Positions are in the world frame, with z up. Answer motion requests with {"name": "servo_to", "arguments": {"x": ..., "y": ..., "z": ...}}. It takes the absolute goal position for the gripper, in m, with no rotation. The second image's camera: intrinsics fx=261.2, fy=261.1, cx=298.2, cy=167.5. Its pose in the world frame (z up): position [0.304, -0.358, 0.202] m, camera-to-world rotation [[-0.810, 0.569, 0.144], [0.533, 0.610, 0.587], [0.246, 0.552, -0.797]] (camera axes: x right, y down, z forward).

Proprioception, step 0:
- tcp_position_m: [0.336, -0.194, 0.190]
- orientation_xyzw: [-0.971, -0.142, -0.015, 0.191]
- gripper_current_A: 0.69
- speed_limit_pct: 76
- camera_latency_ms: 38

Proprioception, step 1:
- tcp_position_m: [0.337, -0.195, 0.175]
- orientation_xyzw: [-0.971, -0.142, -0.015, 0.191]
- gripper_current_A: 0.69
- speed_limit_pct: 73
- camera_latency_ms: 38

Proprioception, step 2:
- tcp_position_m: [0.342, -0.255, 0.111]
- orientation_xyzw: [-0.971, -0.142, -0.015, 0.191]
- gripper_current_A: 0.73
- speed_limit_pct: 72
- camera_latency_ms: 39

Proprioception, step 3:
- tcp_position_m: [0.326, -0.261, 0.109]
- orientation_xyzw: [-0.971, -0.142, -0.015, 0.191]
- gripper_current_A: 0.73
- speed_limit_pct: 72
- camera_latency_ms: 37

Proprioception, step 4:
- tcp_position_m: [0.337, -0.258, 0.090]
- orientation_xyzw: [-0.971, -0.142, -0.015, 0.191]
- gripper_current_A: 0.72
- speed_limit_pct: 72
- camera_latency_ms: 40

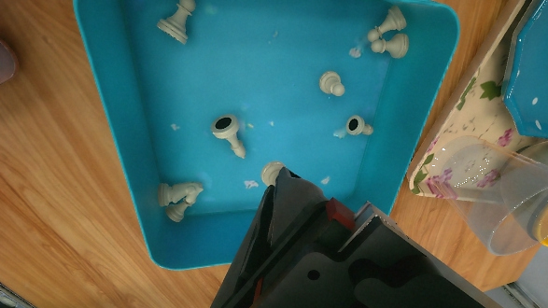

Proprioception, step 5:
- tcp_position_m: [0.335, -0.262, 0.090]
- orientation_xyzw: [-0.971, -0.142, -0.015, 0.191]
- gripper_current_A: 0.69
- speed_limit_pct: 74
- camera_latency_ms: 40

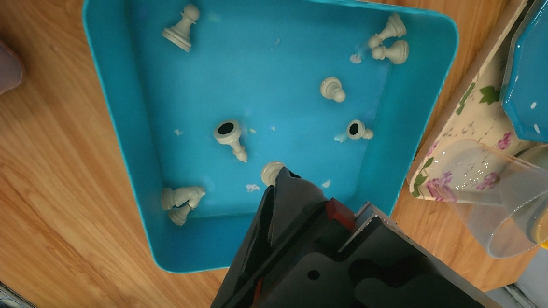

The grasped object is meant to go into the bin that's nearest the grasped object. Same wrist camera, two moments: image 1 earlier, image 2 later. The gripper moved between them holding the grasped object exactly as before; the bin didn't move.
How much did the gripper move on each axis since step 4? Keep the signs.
[-0.002, -0.004, 0.000]
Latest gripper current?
0.69 A
